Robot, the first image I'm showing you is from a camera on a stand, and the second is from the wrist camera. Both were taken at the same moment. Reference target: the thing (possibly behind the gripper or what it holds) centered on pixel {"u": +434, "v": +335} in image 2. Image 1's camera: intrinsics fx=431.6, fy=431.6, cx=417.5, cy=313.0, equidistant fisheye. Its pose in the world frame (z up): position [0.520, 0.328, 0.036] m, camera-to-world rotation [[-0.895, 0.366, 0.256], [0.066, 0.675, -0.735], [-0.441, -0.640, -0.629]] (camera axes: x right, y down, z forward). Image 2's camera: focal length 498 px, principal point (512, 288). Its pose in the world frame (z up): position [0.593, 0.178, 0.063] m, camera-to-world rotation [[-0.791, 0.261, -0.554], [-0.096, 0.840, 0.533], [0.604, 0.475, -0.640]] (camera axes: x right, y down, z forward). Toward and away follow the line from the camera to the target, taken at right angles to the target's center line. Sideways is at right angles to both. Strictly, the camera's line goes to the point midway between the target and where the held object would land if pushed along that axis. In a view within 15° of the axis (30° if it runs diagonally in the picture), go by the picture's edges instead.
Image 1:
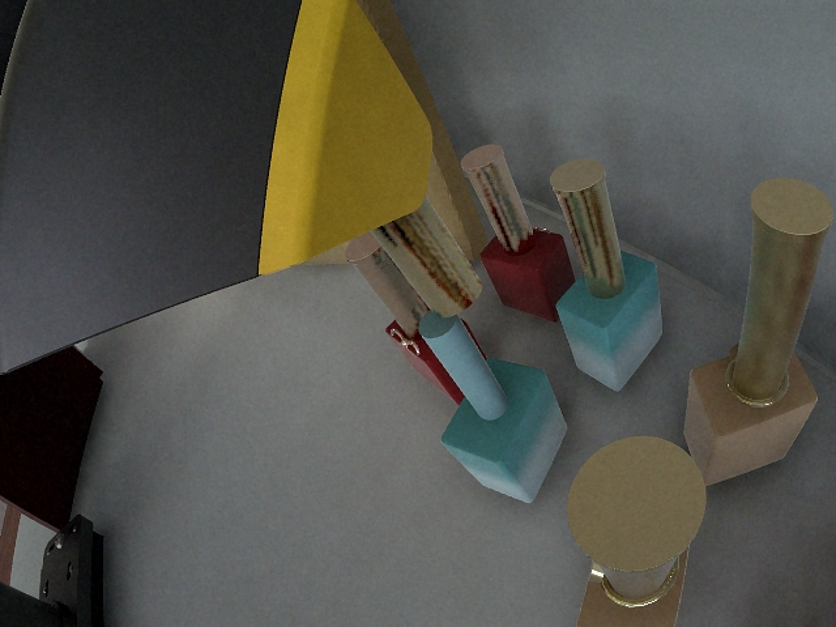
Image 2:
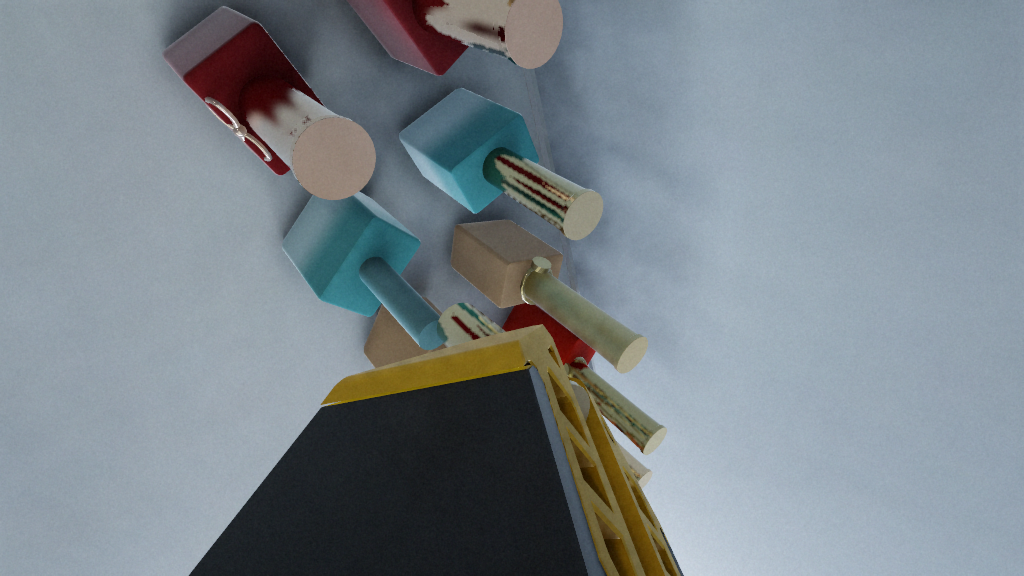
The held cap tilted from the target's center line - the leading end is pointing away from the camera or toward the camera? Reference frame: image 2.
away
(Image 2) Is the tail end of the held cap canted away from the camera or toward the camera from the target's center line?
toward
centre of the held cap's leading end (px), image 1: (457, 297)
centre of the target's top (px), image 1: (437, 321)
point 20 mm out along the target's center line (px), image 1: (394, 256)
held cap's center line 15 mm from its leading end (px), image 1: (419, 244)
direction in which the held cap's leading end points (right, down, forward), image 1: [0.54, 0.71, 0.46]
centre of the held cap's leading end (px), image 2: (458, 324)
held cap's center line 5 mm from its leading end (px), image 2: (467, 332)
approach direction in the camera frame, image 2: [-0.60, -0.48, 0.64]
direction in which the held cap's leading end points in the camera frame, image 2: [-0.52, -0.34, 0.78]
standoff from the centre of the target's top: 2.1 mm
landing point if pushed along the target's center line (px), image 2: (454, 320)
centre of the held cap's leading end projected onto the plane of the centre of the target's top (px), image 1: (460, 303)
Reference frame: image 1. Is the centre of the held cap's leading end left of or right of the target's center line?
right
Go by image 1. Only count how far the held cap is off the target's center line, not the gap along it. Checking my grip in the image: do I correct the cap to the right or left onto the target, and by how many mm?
Left, 6.5 mm
